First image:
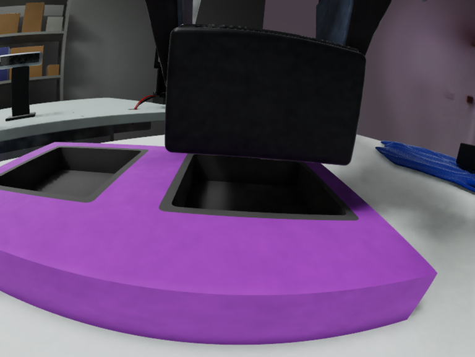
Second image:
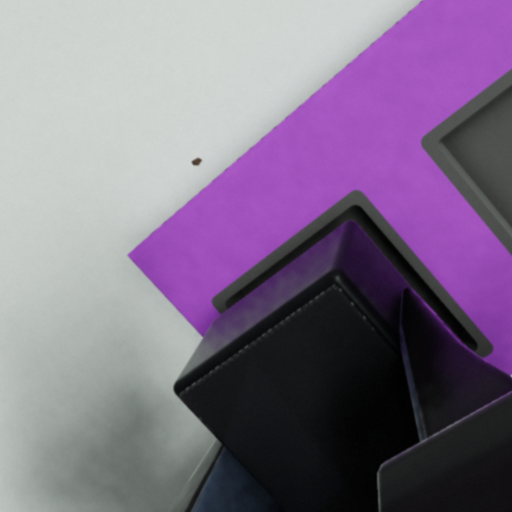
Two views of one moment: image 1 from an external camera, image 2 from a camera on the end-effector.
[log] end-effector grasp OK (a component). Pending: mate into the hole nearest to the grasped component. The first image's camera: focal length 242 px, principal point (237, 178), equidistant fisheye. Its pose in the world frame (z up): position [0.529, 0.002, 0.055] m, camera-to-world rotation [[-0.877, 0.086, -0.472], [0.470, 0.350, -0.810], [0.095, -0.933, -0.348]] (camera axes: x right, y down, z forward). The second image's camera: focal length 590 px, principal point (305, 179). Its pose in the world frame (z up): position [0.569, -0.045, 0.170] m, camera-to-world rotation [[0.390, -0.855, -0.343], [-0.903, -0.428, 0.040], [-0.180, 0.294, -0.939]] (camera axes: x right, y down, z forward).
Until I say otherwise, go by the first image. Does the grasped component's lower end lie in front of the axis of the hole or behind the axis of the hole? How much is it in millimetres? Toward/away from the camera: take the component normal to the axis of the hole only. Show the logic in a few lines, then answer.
The first image: leading end at (252, 139), hole at (254, 177)
The second image: leading end at (342, 342), hole at (347, 324)
Let g be the gap along the axis, d the offset away from the first image's camera, and s the offset to the right in the first image
s ≈ -2.2 mm
In the first image it looks 12.6 mm out along the axis: 0.94 g + 0.34 d = 12.6
In the second image it looks -0.2 mm across the axis (right is positive): 0.67 d - 0.74 s = -0.2
Solving: g = 14.4 mm, d = -2.7 mm
So: In front, 2.7 mm
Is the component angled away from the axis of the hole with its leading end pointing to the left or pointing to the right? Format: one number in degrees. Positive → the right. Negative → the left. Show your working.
Leading end at (252, 139)
30 mm back along its center line: (261, 49)
If it were straight, that would be at (262, 50)
The difference has a component of 0.9 px to the left
At about 3.12 px/mm, that's 0.9 / 3.12 = 0.3 mm
Its back end leans asin(0.3 / 30) = 1° that way, so its leading end points to the right
So: +1
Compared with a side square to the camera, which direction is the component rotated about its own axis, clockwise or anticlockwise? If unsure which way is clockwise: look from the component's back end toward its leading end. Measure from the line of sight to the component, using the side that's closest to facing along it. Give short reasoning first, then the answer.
Across its leading end, its midline runs from (181, 134) to (319, 145)
Square to the camera, that would run from (183, 133) to (321, 147)
So it's rolled about 7° anticlockwise
So: Anticlockwise
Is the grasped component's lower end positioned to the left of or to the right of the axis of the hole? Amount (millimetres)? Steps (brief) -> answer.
Leading end at (252, 139), hole at (254, 177)
Gap along the axis ≈ 14.4 mm
Pushed straight in, it lands at (248, 179)
Its miss has a component of 6.1 px to the left
Scale that way ≈ 2.79 px/mm
Offset = 6.1 / 2.79 = 2.2 mm
So: Left, 2.2 mm
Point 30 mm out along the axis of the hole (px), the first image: (264, 93)
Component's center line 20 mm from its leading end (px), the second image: (332, 391)
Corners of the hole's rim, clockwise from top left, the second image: (222, 303), (356, 201), (481, 347), (339, 431)
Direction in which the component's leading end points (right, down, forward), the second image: [0.17, -0.29, 0.94]
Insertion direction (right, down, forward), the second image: [0.18, -0.29, 0.94]
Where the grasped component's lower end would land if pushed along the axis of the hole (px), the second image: (349, 313)
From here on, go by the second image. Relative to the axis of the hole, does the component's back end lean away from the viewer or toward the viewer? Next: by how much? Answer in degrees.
0°
